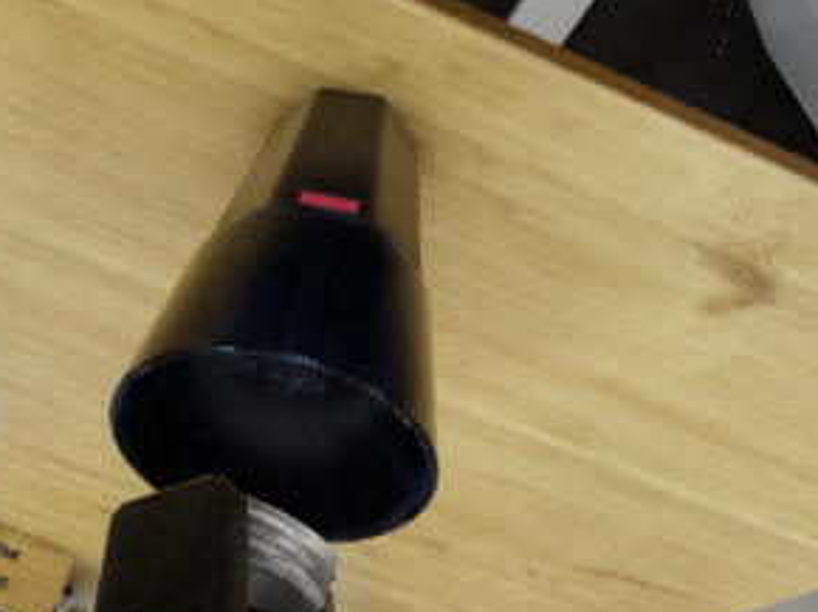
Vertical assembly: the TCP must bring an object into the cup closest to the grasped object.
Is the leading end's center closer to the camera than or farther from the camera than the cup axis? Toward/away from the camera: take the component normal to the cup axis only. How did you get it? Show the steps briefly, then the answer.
Leading end at (252, 529), cup at (265, 461)
Gap along the axis ≈ 30.7 mm
Pushed straight in, it lands at (285, 392)
Its miss has a component of 71.2 px closer to the camera
Scale that way ≈ 2.64 px/mm
Offset = 71.2 / 2.64 = 27.0 mm
So: closer

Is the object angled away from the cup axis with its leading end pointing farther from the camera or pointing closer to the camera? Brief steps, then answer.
Leading end at (252, 529)
10 mm back along its center line: (229, 584)
If it were straight, that would be at (239, 585)
The difference has a component of 3.7 px farther from the camera
At about 2.39 px/mm, that's 3.7 / 2.39 = 1.5 mm
Its tail end leans asin(1.5 / 10) = 9° that way, so its leading end points closer to the camera
So: closer

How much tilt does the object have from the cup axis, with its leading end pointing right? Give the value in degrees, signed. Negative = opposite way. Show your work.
Leading end at (252, 529)
10 mm back along its center line: (229, 584)
If it were straight, that would be at (239, 585)
The difference has a component of 10.4 px left
At about 6.14 px/mm, that's 10.4 / 6.14 = 1.7 mm
Its tail end leans asin(1.7 / 10) = 10° that way, so its leading end points right
So: +10
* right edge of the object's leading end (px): (336, 567)
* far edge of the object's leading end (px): (248, 554)
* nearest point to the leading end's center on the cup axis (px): (234, 587)
